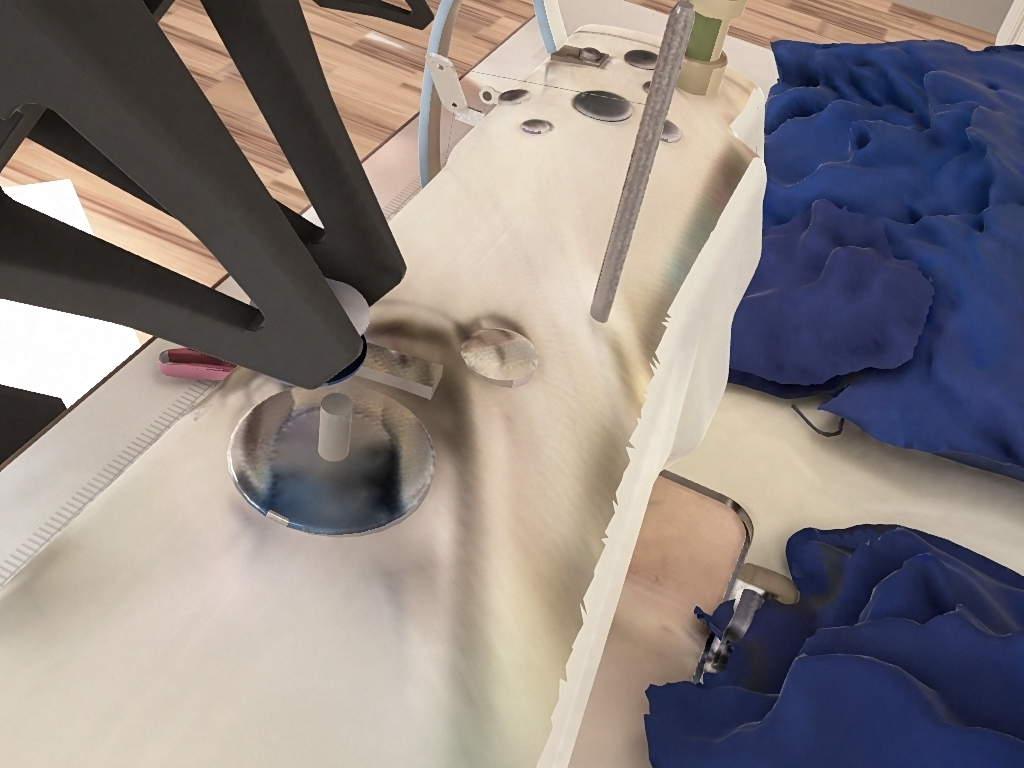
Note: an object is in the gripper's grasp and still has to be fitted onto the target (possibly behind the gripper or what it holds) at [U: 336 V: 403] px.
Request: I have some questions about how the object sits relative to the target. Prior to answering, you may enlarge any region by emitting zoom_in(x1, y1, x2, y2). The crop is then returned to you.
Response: zoom_in(200, 280, 360, 440)
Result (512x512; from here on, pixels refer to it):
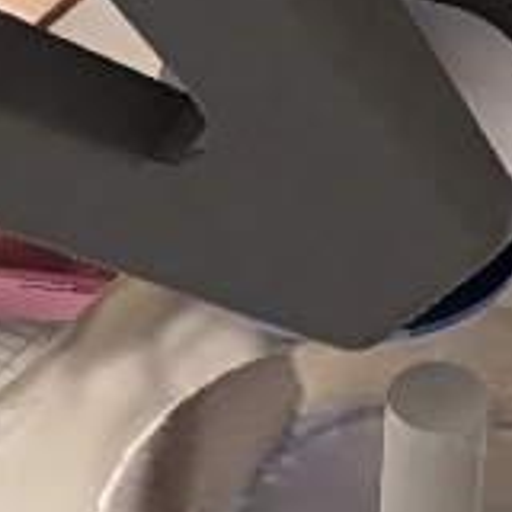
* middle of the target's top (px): [438, 396]
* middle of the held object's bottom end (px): [346, 215]
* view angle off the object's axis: 48°
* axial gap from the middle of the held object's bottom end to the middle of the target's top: 3.4 mm
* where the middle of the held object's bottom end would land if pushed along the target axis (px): [345, 259]

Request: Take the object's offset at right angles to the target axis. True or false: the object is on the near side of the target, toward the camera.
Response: False

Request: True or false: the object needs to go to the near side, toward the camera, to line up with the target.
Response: True
